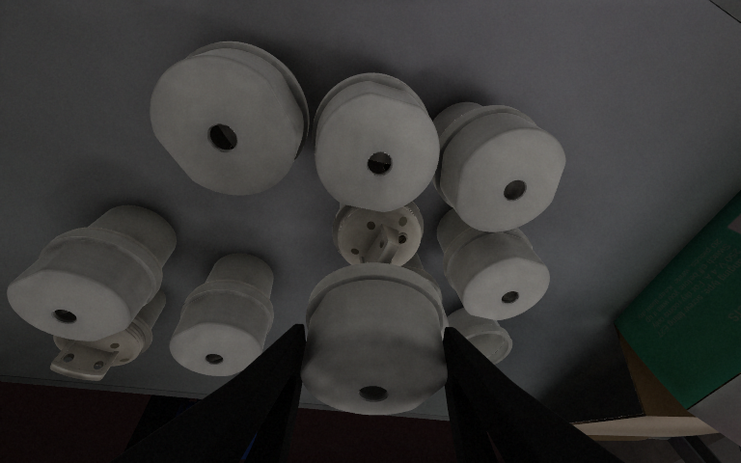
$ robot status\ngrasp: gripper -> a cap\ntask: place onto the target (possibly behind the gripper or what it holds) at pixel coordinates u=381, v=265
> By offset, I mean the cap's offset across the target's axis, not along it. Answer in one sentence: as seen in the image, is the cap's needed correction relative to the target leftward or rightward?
Its needed correction is rightward.
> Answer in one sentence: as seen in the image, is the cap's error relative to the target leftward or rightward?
Its error is leftward.
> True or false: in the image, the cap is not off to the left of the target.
False
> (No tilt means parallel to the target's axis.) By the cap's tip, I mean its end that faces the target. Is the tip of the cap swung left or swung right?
It's swung right.
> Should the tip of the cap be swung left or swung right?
It should be swung left.
